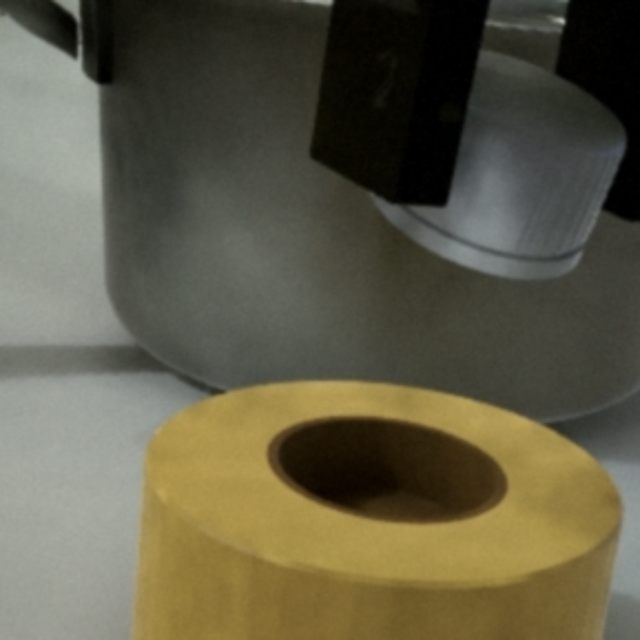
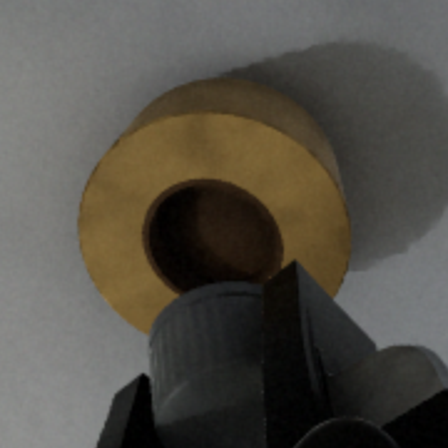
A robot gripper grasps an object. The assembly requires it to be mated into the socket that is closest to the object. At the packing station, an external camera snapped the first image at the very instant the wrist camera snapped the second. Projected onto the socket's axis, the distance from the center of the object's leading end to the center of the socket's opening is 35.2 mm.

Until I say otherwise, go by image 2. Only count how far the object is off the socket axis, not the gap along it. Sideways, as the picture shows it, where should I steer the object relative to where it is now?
Further left
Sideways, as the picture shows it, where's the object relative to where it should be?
Too far right
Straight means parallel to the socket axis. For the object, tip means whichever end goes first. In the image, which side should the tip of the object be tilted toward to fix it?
Right
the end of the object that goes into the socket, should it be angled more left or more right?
right
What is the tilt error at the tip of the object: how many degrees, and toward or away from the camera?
8.6° toward the camera
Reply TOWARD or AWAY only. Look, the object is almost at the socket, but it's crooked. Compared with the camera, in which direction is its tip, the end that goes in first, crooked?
TOWARD
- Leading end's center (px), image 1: [474, 212]
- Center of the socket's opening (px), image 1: [387, 465]
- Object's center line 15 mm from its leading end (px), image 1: [515, 103]
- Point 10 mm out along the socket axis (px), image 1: [396, 393]
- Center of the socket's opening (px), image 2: [212, 246]
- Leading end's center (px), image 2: [229, 343]
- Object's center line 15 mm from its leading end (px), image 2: [244, 417]
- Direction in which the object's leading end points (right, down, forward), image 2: [-0.16, -0.61, 0.78]
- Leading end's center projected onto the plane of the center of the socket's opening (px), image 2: [242, 248]
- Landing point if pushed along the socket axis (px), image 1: [437, 475]
